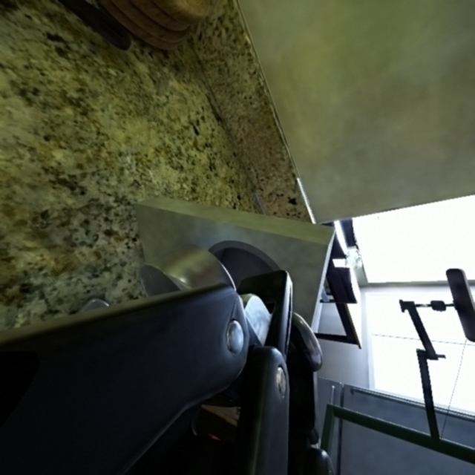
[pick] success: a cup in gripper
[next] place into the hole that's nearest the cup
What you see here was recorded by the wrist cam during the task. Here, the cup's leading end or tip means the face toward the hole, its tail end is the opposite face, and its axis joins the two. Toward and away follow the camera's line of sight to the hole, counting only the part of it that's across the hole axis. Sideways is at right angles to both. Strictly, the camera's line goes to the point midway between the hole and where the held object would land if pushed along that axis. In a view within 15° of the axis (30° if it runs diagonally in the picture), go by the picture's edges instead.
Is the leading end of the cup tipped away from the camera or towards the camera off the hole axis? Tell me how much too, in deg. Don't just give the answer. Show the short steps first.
Leading end at (205, 278)
10 mm back along its center line: (196, 285)
If it were straight, that would be at (197, 284)
The difference has a component of 1.4 px away from the camera
At about 0.78 px/mm, that's 1.4 / 0.78 = 1.8 mm
Its tail end leans asin(1.8 / 10) = 10° that way, so its leading end points towards the camera
So: 10 deg towards
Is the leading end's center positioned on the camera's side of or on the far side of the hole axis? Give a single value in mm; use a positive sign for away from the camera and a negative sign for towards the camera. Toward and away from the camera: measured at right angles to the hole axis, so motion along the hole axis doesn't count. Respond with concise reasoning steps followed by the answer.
Leading end at (205, 278), hole at (241, 288)
Gap along the axis ≈ 9.4 mm
Pushed straight in, it lands at (213, 272)
Its miss has a component of 10.6 px away from the camera
Scale that way ≈ 0.83 px/mm
Offset = 10.6 / 0.83 = 12.8 mm
So: +12.8
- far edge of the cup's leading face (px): (194, 291)
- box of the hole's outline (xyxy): [206, 247, 284, 327]
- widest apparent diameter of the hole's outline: 92 px
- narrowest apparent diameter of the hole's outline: 63 px
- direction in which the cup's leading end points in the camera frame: [0.59, -0.45, 0.67]
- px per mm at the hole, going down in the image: 1.3
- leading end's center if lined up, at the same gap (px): (235, 295)
